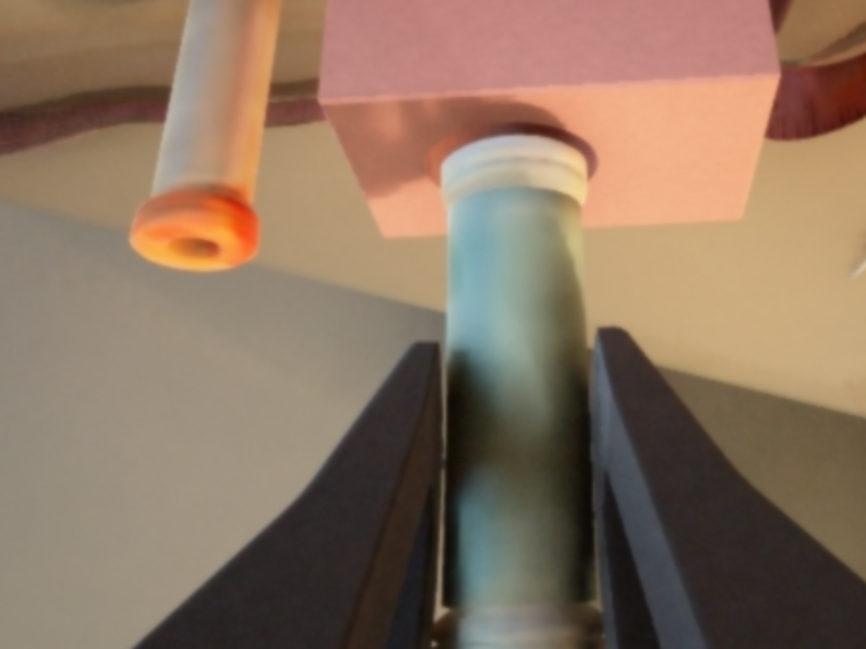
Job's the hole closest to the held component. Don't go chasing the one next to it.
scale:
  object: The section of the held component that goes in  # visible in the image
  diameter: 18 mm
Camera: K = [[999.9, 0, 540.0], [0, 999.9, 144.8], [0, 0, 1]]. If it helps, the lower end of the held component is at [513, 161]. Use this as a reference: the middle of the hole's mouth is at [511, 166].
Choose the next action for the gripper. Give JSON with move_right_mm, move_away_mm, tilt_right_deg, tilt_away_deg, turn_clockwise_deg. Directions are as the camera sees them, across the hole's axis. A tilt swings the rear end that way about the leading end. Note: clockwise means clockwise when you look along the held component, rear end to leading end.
{"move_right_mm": -0.3, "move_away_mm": 9.0, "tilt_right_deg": 0, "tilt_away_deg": -5, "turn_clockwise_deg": 0}
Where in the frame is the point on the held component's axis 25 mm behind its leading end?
[516, 361]
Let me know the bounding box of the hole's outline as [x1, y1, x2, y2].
[424, 122, 597, 204]
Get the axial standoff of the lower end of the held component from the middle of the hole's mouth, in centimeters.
0.4
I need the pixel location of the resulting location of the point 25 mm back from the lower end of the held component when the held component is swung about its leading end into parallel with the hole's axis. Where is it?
[517, 356]
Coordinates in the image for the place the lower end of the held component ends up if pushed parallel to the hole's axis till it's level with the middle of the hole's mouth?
[513, 133]
